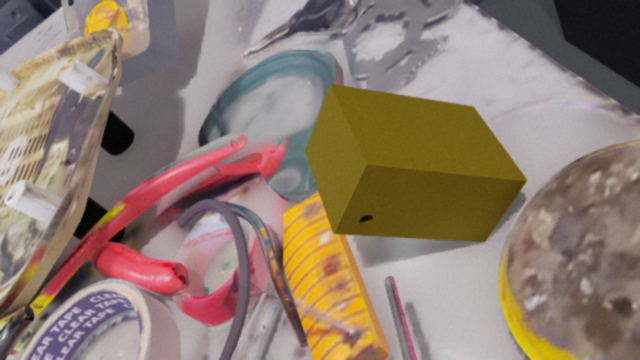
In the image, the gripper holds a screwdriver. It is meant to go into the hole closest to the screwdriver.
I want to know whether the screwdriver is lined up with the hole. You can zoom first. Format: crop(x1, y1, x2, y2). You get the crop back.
crop(350, 180, 520, 350)
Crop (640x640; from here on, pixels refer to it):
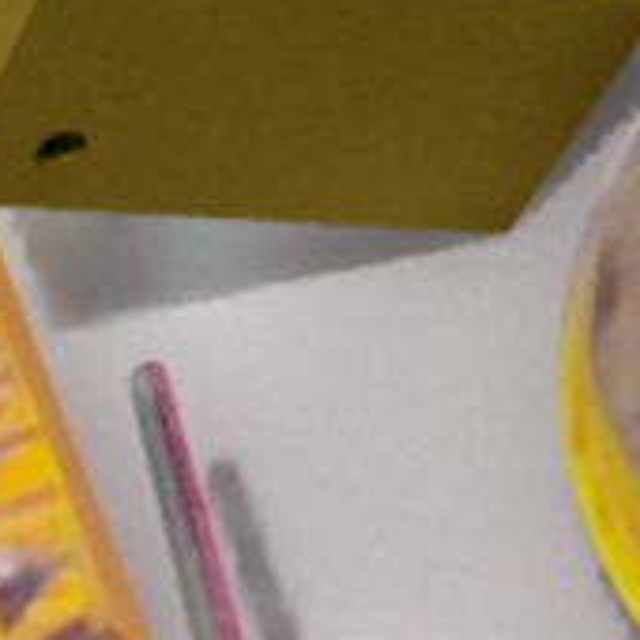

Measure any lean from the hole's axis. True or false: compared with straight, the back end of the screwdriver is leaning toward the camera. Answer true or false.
true

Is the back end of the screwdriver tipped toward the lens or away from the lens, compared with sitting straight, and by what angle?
Toward the lens, 16°
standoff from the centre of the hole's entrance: 0.023 m
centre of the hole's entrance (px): (61, 150)
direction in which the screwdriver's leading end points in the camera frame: [-0.09, -0.47, 0.88]
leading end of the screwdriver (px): (146, 376)

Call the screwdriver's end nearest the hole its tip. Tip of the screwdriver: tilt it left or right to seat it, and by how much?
Left by 3°

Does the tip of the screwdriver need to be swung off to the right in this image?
No.

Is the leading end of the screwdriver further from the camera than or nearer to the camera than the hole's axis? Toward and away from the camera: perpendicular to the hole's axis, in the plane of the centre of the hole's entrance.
further

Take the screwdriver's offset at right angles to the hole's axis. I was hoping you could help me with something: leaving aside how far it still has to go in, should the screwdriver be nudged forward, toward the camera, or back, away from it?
forward
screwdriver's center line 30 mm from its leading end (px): (215, 604)
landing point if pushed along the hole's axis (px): (74, 201)
